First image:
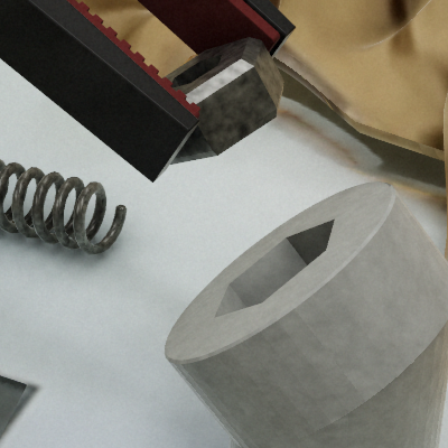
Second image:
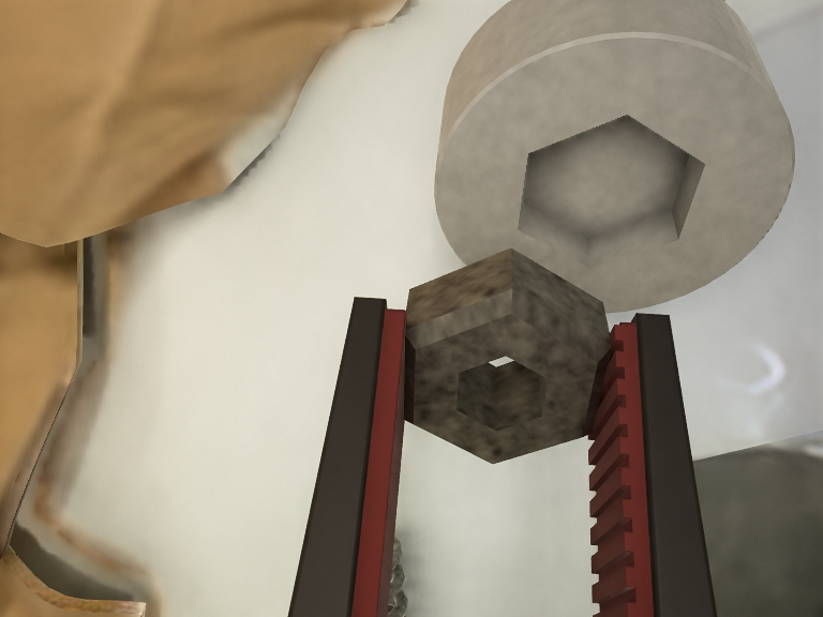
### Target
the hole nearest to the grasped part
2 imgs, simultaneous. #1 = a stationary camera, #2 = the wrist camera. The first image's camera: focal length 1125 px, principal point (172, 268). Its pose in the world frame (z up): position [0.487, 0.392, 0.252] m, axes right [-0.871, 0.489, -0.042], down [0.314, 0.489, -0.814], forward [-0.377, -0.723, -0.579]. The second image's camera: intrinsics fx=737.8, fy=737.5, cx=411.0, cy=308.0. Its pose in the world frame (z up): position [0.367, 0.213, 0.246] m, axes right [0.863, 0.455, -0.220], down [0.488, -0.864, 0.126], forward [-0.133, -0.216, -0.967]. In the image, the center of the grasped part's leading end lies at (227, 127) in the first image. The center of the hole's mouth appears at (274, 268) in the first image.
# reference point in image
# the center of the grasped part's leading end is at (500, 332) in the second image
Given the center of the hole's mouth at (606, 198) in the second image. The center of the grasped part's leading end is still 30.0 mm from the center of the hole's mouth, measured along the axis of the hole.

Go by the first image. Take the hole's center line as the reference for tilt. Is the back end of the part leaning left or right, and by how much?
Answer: Right, 7°
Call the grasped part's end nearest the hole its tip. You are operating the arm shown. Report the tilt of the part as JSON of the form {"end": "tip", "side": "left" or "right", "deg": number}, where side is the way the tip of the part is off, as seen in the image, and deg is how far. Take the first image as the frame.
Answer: {"end": "tip", "side": "left", "deg": 7}
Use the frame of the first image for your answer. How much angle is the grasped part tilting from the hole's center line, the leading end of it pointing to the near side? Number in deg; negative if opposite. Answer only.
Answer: -9
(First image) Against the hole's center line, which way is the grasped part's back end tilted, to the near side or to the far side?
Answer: near side
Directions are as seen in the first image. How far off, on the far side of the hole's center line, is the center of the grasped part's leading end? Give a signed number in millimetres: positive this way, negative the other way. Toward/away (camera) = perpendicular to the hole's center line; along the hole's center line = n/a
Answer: 16
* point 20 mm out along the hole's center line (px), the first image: (222, 199)
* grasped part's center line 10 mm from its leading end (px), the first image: (207, 91)
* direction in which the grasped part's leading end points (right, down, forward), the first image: [0.49, 0.79, 0.36]
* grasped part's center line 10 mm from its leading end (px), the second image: (500, 371)
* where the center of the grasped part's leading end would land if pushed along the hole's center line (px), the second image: (502, 215)
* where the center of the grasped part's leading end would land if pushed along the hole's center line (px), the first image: (301, 226)
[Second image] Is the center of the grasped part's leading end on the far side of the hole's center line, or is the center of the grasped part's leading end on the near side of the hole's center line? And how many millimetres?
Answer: 2 mm to the far side
